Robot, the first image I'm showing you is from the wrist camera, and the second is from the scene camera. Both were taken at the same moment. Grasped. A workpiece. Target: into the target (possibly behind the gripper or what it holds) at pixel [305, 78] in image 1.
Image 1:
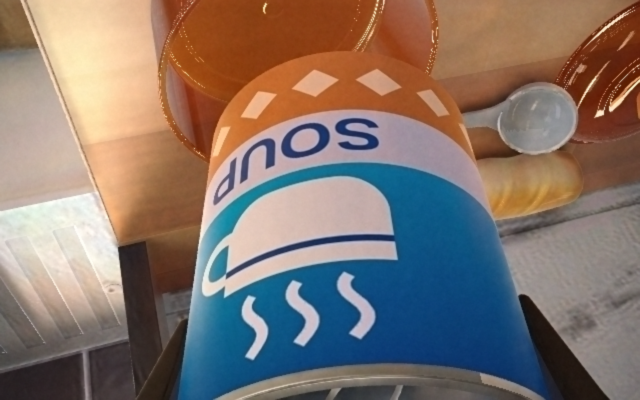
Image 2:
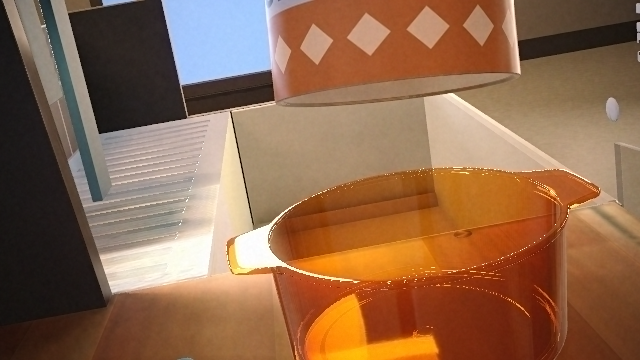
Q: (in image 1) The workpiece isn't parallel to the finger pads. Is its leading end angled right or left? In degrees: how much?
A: Left, 1°

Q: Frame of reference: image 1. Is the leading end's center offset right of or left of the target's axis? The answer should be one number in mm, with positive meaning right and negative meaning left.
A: -1

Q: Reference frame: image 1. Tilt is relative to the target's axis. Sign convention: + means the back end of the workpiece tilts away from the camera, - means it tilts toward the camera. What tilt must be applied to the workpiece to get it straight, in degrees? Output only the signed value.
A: +9

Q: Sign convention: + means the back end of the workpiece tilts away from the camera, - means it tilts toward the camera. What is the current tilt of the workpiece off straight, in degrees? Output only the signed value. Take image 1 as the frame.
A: -9

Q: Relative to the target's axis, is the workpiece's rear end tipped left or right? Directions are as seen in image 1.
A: Left

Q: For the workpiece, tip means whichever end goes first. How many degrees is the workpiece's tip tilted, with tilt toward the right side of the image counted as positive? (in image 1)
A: 13°

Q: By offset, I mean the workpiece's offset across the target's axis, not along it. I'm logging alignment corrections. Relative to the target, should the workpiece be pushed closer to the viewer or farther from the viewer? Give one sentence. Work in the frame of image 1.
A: It should be pushed farther from the viewer.

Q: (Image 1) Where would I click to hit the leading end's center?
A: [339, 159]

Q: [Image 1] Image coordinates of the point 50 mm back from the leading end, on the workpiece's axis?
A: [353, 326]

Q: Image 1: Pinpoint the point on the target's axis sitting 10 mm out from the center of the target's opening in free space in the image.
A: [315, 99]

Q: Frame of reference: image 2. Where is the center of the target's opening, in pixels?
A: [410, 214]

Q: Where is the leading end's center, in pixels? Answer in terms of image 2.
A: [395, 92]

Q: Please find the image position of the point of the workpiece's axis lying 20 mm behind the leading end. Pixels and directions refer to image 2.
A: [388, 17]

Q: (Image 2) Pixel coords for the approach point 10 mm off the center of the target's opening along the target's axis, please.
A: [405, 181]

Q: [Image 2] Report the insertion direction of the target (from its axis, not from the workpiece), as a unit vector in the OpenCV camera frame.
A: [0.16, 0.94, 0.29]

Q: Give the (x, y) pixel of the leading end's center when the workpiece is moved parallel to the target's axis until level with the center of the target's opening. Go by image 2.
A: [411, 213]

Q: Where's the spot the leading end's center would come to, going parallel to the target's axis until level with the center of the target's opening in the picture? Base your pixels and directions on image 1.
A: [302, 76]

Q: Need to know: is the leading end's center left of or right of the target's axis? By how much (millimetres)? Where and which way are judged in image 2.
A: Right, 1 mm

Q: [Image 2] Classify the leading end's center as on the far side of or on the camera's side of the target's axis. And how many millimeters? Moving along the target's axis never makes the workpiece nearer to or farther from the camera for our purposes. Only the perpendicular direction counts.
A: Far side, 1 mm

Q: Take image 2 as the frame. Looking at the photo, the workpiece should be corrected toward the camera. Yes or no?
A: Yes
